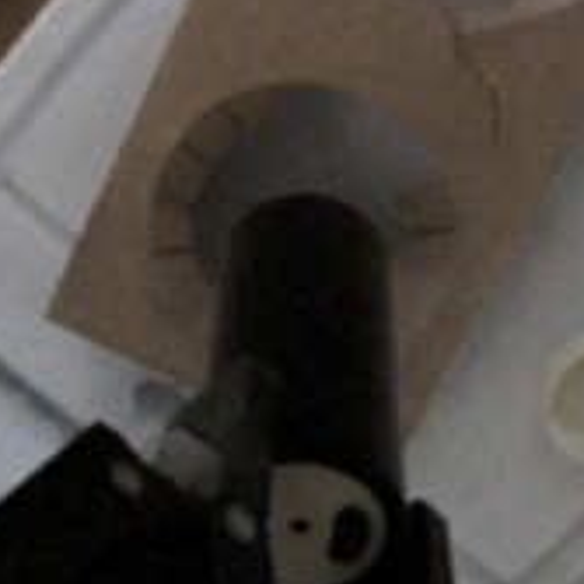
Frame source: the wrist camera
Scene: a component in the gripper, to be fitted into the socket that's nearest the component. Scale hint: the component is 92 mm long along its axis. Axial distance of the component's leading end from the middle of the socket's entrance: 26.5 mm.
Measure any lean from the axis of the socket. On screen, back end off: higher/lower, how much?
Lower, 13°

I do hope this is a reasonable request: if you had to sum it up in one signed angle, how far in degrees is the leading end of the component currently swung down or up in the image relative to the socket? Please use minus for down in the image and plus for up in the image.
+13°

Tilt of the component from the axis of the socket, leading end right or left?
right

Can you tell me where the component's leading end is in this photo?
[306, 268]

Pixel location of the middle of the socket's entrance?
[305, 237]

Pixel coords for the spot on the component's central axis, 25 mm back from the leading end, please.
[304, 323]

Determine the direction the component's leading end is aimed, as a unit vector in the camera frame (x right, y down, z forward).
[0.01, -0.52, 0.86]

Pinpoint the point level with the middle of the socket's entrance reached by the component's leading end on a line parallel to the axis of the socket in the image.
[304, 241]

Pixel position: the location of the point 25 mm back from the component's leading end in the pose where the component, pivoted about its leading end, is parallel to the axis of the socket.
[307, 299]
